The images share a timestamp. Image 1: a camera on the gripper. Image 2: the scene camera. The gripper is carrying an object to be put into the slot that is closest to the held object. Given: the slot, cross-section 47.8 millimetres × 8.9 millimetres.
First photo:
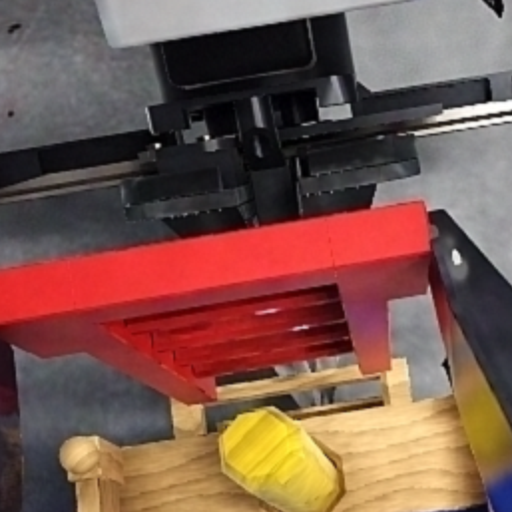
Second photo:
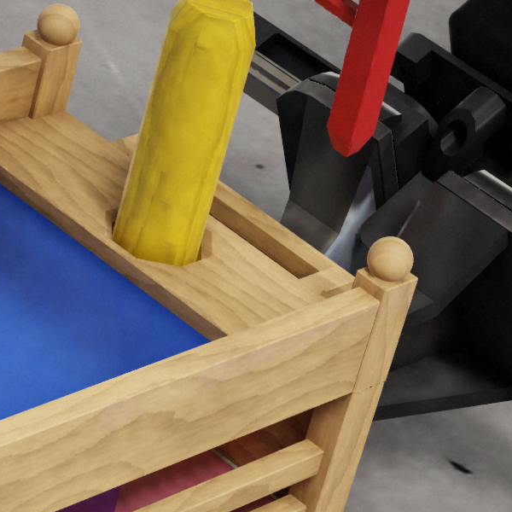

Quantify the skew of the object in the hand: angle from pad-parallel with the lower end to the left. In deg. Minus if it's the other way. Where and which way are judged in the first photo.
1
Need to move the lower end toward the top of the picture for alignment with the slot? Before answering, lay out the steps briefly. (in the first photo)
Lower end at (289, 376), slot at (290, 401)
Gap along the axis ≈ 30.1 mm
Pushed straight in, it lands at (309, 404)
Its miss has a component of 3.3 px toward the bottom of the picture
Scale that way ≈ 3.79 px/mm
Offset = 3.3 / 3.79 = 0.9 mm
So: Yes
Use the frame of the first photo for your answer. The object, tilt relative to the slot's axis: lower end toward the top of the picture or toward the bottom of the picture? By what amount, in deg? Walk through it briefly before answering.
Lower end at (289, 376)
50 mm back along its center line: (258, 336)
If it were straight, that would be at (241, 307)
The difference has a component of 28.8 px toward the bottom of the picture
At about 5.41 px/mm, that's 28.8 / 5.41 = 5.3 mm
Its top leans asin(5.3 / 50) = 6° that way, so its lower end points toward the top of the picture
So: 6° up
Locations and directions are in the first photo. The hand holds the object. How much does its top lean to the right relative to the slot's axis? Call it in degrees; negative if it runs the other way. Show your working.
Lower end at (289, 376)
50 mm back along its center line: (258, 336)
If it were straight, that would be at (241, 307)
The difference has a component of 18.0 px to the right
At about 5.61 px/mm, that's 18.0 / 5.61 = 3.2 mm
Its top leans asin(3.2 / 50) = 4° that way, so its lower end points to the left
So: 4
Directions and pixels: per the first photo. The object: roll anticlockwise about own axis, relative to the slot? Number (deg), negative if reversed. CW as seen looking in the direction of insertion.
1
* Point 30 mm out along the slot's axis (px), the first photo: (267, 372)
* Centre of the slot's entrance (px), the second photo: (228, 210)
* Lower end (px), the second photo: (275, 99)
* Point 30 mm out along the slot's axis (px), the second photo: (263, 85)
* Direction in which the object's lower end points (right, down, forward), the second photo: [-0.17, 0.76, 0.63]
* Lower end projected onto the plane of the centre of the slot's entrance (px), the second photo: (239, 223)
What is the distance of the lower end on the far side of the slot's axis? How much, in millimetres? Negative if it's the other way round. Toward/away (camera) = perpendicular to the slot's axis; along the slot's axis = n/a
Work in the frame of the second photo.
-4.2
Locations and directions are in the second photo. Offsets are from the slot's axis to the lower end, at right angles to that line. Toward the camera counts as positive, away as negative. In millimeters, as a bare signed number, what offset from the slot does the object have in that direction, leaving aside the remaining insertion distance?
4.2
